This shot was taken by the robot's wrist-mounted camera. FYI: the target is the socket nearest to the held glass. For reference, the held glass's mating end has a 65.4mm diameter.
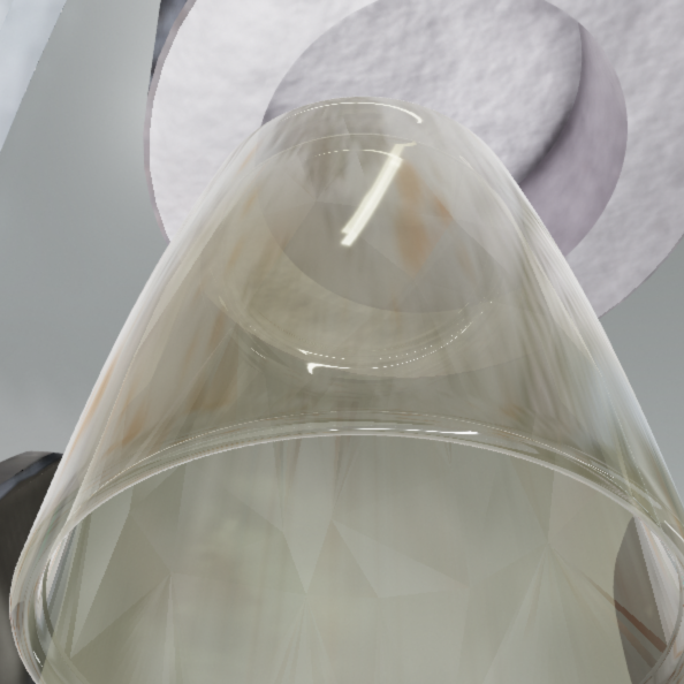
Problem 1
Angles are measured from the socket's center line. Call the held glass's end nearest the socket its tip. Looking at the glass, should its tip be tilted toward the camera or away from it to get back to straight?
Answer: toward
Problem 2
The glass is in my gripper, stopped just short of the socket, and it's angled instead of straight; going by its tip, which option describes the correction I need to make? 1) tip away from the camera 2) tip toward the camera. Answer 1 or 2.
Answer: 2
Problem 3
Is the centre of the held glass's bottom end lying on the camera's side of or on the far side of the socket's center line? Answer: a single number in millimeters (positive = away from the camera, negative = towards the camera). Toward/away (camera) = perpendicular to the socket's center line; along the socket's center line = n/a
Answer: -5.1
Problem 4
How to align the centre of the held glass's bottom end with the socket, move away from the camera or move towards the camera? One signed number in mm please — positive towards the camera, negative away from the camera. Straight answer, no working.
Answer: -5.1
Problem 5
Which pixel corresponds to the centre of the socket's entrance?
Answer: [441, 169]
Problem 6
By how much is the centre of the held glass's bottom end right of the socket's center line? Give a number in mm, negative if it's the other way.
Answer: -16.7
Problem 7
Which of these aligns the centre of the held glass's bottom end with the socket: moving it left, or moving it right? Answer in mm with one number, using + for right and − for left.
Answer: 16.7
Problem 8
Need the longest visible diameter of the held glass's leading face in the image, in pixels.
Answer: 323
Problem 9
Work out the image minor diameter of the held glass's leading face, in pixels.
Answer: 268
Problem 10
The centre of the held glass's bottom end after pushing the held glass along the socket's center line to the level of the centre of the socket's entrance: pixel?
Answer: [349, 168]
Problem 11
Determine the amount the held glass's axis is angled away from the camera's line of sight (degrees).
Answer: 34.9
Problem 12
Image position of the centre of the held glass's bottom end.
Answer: [361, 242]
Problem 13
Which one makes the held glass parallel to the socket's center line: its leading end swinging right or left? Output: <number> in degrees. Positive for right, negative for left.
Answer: -5.2
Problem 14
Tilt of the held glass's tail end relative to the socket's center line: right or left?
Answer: left
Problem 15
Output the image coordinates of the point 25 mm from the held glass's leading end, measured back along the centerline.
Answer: [362, 339]
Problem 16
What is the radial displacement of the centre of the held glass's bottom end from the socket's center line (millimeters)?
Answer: 17.5
